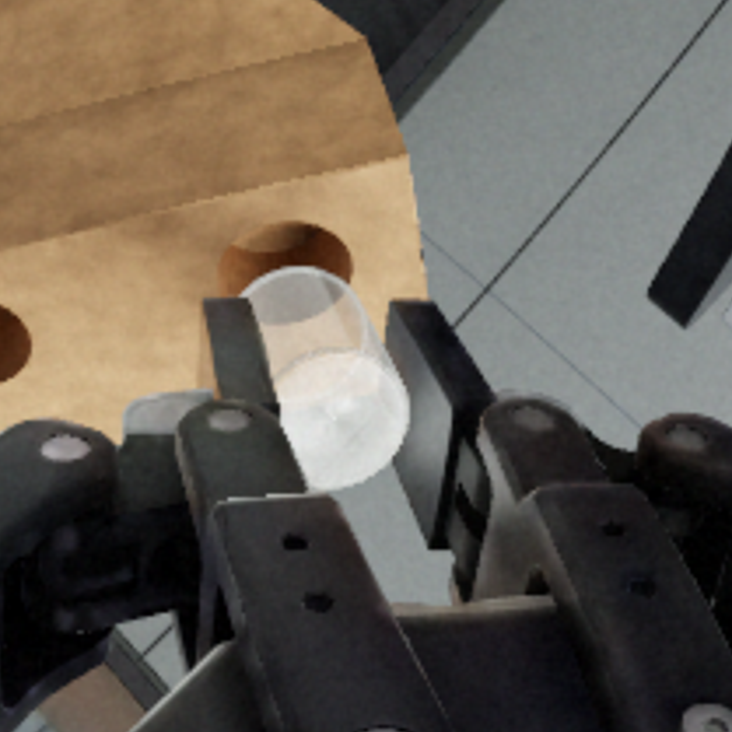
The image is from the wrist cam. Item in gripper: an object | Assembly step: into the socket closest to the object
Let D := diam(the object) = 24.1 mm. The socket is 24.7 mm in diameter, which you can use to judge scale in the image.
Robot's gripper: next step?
Tilt the object's tail end 5° left and 24° farther from the camera, pivoting on its leading end. Shift the object 2.2 mm farther from the camera. Then guide it straight in.
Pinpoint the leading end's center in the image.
(296, 335)
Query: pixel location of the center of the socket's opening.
(284, 275)
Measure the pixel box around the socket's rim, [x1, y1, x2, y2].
[215, 221, 352, 324]
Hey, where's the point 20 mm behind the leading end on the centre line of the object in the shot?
(316, 381)
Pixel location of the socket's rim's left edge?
(216, 287)
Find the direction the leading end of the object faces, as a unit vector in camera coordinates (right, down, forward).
[-0.01, -0.29, 0.96]
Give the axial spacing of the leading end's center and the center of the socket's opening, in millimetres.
17.5
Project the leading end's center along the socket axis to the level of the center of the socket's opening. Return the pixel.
(284, 266)
